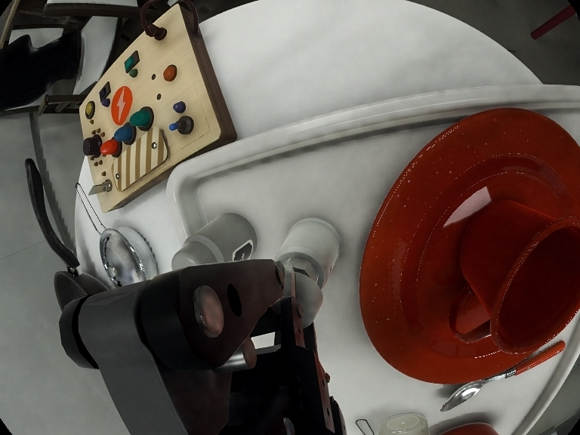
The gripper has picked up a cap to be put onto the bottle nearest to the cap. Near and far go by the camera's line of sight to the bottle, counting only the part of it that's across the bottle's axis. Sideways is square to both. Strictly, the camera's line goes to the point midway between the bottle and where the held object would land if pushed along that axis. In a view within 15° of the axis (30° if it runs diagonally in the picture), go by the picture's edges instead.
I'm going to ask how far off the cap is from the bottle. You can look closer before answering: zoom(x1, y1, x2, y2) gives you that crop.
zoom(250, 260, 350, 360)
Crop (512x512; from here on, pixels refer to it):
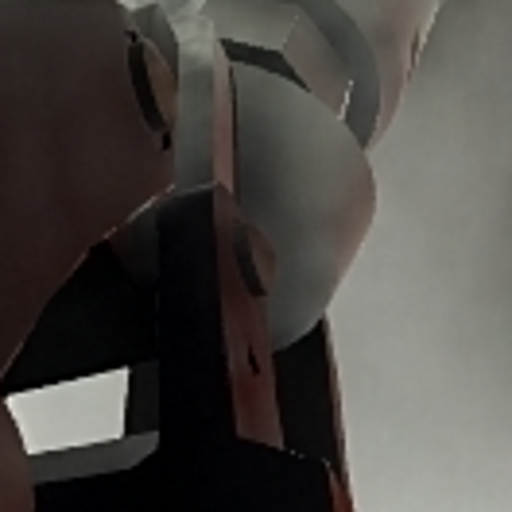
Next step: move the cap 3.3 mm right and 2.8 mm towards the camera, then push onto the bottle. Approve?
No. That move goes the wrong way. Swing the cap's back end 6 deg towards the camera, pivoting on its leading end. Shift the cap 3.3 mm left and 2.8 mm towards the camera. Then slide it straight on.
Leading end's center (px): (229, 181)
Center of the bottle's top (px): (218, 135)
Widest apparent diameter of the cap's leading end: 295 px
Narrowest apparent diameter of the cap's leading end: 215 px
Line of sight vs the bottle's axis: 35 deg
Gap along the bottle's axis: 2.9 mm
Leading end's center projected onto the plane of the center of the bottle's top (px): (235, 167)
